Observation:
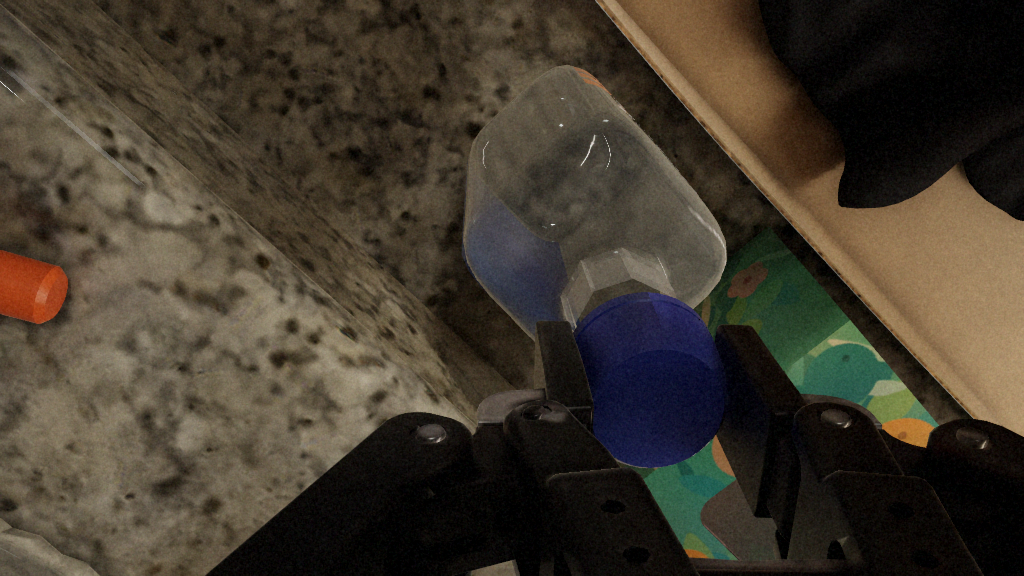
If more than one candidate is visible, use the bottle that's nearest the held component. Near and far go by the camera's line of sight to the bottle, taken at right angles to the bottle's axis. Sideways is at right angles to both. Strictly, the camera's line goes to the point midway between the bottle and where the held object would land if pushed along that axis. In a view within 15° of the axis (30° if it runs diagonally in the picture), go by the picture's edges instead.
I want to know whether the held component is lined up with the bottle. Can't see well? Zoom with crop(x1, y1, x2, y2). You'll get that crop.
crop(500, 260, 730, 490)
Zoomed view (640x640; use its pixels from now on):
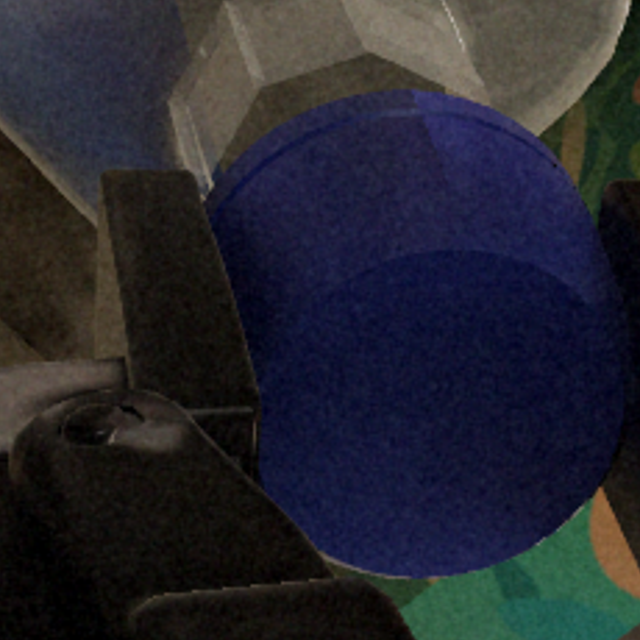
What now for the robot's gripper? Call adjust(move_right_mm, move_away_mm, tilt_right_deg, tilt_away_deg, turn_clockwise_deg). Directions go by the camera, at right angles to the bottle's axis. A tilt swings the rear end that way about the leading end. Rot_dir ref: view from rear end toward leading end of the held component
adjust(0.4, -3.6, 0, 1, 0)
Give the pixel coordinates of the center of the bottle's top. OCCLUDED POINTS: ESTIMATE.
[352, 189]
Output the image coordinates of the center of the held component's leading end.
[383, 278]
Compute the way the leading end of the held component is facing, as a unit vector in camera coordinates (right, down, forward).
[-0.03, -0.35, 0.94]
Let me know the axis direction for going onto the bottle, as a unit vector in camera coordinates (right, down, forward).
[-0.04, -0.36, 0.93]
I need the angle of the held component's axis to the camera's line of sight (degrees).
28 deg
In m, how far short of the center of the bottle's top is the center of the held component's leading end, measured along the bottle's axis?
0.009 m
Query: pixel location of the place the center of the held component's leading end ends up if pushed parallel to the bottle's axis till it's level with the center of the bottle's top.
[363, 229]
